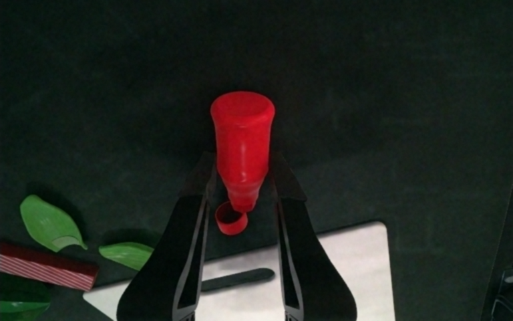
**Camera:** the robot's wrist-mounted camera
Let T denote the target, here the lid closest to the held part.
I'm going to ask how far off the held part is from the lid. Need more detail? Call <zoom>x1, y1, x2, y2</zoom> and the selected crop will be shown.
<zoom>180, 130, 280, 230</zoom>
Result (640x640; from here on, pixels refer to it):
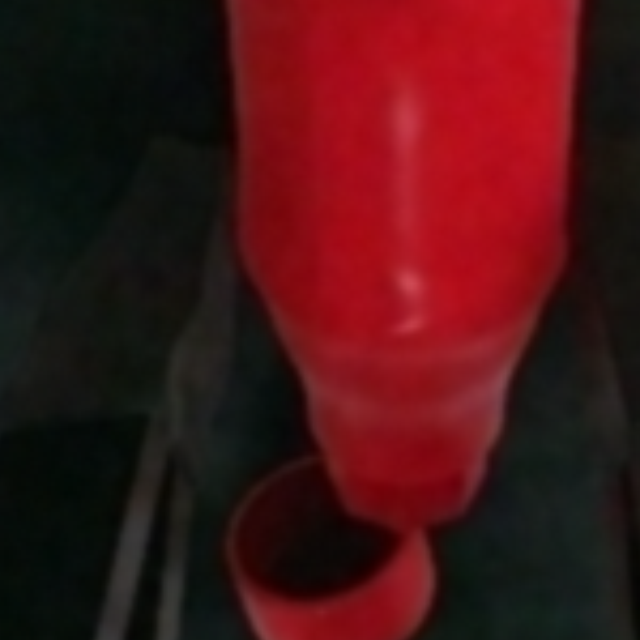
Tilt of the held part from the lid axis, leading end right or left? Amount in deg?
10° left
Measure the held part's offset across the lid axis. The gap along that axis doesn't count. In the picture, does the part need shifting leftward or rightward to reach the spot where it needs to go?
It needs shifting leftward.
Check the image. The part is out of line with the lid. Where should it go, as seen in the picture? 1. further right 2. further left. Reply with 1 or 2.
2
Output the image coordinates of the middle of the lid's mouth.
(321, 527)
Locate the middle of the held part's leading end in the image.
(406, 470)
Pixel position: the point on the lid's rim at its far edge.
(304, 466)
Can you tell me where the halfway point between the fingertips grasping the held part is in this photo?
(402, 151)
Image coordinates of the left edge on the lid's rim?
(240, 553)
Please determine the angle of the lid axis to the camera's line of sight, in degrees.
40
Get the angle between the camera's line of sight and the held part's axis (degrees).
40
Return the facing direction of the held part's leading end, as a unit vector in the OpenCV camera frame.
[-0.03, 0.76, 0.65]
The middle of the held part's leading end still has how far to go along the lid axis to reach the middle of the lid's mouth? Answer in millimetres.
7.2 mm
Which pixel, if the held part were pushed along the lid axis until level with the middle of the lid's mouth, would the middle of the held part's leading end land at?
(418, 514)
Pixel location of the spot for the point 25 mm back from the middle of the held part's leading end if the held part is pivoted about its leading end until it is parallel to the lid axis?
(359, 296)
